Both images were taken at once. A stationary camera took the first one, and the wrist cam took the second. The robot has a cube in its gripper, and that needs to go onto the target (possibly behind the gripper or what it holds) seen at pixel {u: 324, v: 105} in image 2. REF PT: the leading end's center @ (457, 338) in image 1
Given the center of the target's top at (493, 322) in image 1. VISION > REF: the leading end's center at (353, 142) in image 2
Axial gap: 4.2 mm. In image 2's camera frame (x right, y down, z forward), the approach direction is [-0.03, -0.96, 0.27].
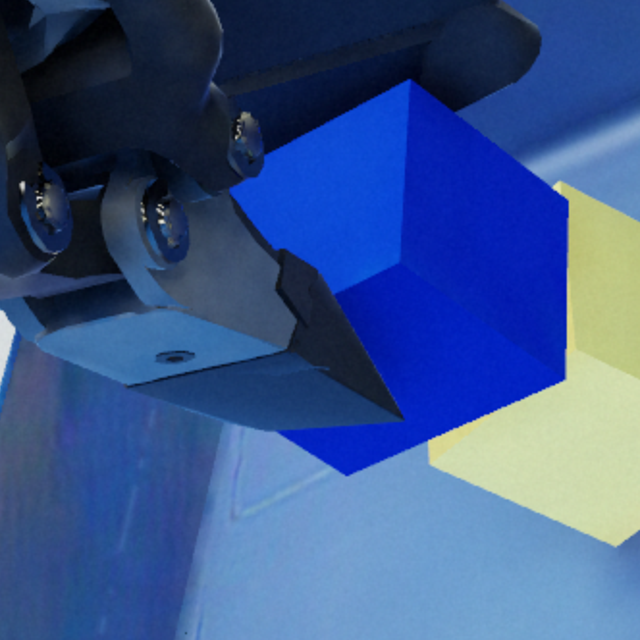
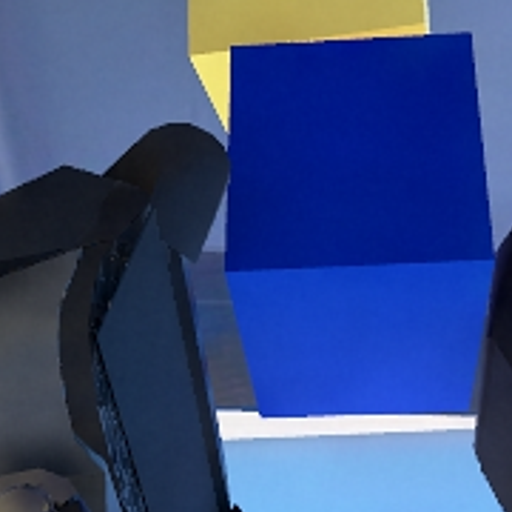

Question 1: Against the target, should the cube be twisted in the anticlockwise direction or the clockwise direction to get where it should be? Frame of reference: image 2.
anticlockwise
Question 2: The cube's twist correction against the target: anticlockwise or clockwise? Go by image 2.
The twist correction is anticlockwise.
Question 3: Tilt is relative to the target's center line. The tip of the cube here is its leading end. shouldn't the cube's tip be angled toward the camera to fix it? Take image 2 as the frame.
yes
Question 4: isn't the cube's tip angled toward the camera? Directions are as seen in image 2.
no
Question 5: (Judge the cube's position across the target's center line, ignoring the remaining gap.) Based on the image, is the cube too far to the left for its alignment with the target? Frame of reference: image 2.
No
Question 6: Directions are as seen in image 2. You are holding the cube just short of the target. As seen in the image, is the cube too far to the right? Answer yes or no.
Yes
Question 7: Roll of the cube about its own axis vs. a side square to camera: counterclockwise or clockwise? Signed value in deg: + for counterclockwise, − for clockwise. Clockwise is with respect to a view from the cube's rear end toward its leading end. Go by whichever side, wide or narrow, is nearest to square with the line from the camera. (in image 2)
0
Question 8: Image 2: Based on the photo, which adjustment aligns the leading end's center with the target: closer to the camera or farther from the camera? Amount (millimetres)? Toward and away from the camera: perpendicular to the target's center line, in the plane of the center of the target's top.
1.9 mm closer
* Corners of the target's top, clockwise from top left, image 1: (419, 297), (560, 180), (575, 349), (427, 465)
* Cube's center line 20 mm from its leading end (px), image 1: (350, 264)
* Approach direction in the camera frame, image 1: [0.77, 0.39, 0.50]
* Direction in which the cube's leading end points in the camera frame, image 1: [0.65, 0.47, 0.60]
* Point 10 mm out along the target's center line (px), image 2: (327, 177)
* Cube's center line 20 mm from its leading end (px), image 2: (358, 276)
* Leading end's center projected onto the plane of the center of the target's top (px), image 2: (352, 112)
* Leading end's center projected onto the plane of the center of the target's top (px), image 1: (483, 351)
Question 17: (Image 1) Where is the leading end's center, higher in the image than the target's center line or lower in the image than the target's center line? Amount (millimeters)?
3.9 mm lower
